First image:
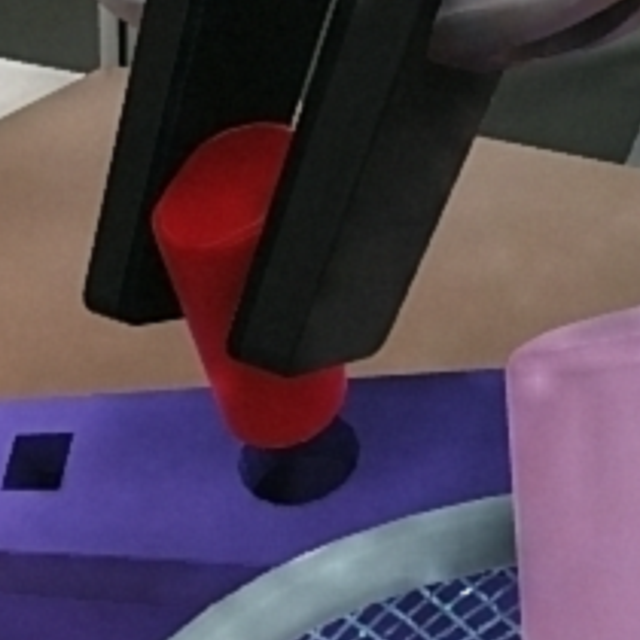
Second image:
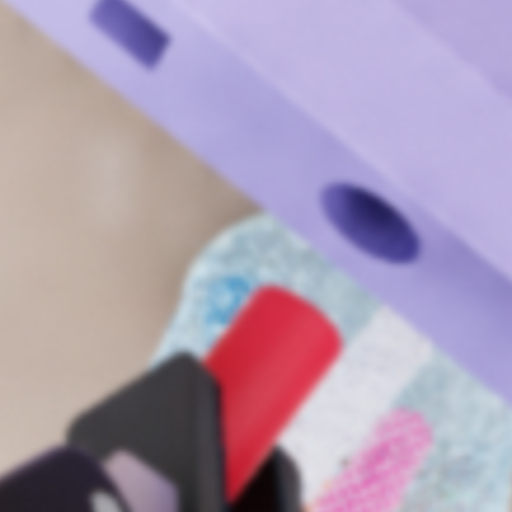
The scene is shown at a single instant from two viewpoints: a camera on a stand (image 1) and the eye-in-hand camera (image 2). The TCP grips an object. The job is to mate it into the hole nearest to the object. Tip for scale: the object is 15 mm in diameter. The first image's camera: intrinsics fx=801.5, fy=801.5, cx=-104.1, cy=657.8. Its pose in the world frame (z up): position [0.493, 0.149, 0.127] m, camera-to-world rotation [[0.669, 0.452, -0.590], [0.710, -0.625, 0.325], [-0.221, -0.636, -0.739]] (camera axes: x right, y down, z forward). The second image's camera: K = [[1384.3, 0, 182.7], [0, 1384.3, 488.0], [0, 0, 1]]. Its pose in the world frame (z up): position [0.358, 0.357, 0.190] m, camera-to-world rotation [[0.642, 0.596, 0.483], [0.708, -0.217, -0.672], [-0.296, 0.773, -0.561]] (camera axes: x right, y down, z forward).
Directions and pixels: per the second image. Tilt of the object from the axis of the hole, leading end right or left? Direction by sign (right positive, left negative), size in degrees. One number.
2

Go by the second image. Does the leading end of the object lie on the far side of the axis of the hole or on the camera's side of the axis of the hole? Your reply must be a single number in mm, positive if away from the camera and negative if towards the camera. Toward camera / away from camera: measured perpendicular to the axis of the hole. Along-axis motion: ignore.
2

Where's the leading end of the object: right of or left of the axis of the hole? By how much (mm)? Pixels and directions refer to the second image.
0 mm

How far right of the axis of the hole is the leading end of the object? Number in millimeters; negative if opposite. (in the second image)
0

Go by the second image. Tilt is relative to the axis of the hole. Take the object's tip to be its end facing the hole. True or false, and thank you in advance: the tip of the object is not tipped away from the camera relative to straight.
True

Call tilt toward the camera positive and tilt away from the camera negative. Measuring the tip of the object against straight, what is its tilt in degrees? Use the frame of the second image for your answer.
+3°
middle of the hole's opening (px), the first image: [296, 456]
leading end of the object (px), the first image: [283, 403]
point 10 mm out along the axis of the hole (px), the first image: [290, 419]
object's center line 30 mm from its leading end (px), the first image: [245, 252]
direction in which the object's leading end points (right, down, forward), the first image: [0.52, 0.28, 0.81]
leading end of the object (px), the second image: [302, 315]
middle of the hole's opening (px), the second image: [369, 224]
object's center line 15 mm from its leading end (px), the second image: [240, 398]
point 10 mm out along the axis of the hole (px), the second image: [332, 277]
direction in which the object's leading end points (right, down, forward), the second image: [0.59, -0.79, 0.19]
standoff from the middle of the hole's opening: 16 mm
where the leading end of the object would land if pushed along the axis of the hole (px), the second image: [364, 227]
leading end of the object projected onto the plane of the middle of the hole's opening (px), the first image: [294, 466]
